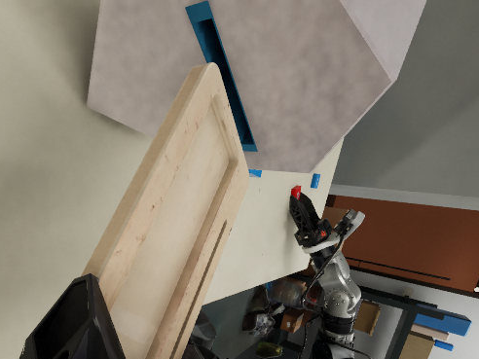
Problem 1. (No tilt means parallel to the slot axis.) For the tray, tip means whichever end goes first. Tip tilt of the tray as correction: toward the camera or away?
As correction, the tip should be tilted 9° toward the camera.
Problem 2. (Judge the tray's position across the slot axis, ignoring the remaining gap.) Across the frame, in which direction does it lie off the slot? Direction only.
right
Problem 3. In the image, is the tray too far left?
No
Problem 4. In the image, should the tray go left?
Yes
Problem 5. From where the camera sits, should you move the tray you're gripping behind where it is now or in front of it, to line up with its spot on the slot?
Behind
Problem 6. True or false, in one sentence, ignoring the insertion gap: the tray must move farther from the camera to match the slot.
True, it must move farther from the camera.
